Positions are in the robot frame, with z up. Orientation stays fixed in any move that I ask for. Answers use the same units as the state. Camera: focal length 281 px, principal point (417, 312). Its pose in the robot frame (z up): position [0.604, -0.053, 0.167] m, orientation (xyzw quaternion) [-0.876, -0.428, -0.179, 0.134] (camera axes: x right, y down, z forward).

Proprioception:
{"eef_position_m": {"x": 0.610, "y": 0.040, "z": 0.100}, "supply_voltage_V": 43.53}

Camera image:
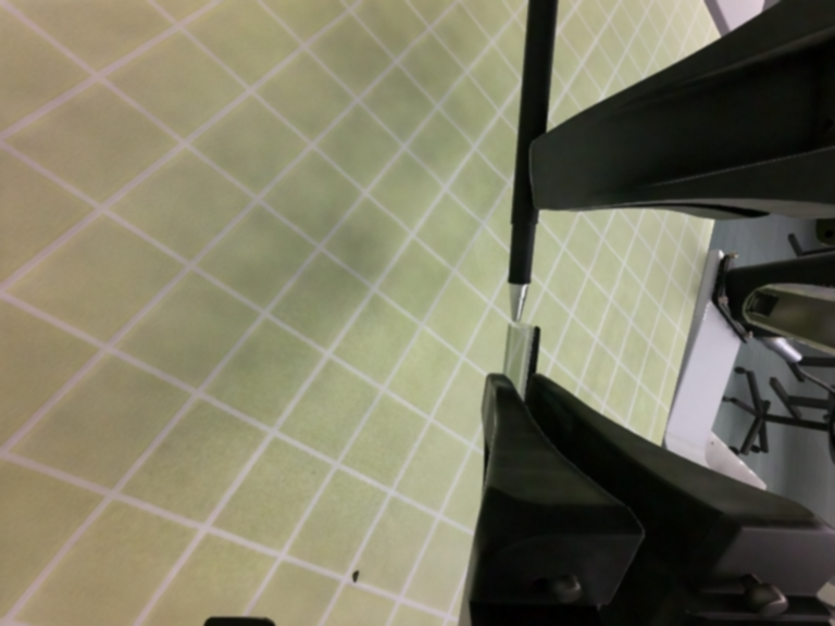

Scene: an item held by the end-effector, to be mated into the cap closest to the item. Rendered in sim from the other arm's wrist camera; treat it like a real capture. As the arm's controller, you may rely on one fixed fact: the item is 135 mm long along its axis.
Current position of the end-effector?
{"x": 0.610, "y": 0.040, "z": 0.100}
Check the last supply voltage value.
43.53 V
